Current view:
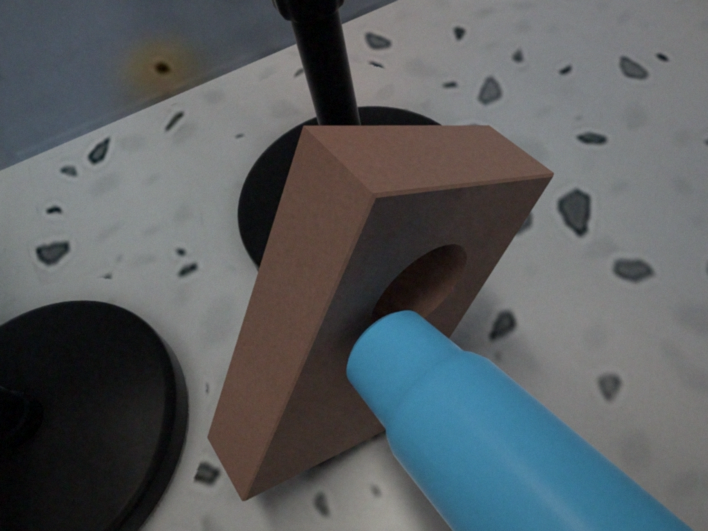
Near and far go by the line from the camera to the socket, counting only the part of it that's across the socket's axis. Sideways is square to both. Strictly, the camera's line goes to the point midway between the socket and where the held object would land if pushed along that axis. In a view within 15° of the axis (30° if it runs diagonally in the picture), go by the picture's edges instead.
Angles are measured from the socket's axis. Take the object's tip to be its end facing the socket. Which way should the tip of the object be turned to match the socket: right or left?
Right
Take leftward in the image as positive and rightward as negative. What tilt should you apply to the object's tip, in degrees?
-4°
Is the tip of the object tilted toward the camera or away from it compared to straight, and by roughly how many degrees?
Away from the camera, 8°
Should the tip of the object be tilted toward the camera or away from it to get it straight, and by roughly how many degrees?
Toward the camera, 8°
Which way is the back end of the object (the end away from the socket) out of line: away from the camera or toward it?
Toward it
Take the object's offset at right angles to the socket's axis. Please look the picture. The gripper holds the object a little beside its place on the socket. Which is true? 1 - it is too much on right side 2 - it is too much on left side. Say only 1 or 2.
2
